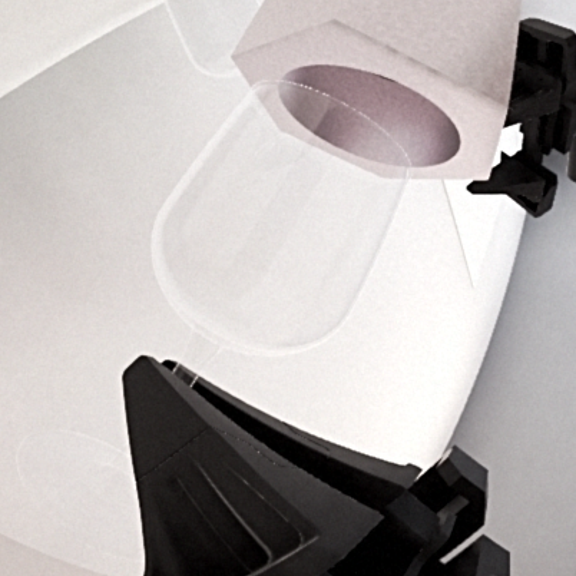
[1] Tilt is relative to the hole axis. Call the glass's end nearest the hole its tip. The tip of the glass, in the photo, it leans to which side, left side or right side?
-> right

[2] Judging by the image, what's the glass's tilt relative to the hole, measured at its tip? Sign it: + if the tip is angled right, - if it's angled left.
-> 7°

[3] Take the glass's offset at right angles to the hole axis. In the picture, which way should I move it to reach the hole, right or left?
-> right

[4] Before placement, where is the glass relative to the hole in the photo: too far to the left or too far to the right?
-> It's too far to the left.
